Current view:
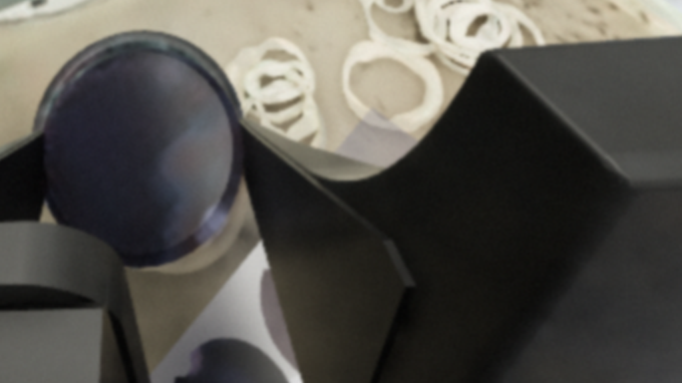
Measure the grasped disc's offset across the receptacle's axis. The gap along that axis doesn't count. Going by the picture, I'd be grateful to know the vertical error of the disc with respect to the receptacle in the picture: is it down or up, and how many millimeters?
Down, 10.5 mm
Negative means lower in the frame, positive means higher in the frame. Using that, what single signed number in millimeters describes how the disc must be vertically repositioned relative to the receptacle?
+10.5 mm
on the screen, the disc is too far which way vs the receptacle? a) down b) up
a
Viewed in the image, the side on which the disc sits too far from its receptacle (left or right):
Right
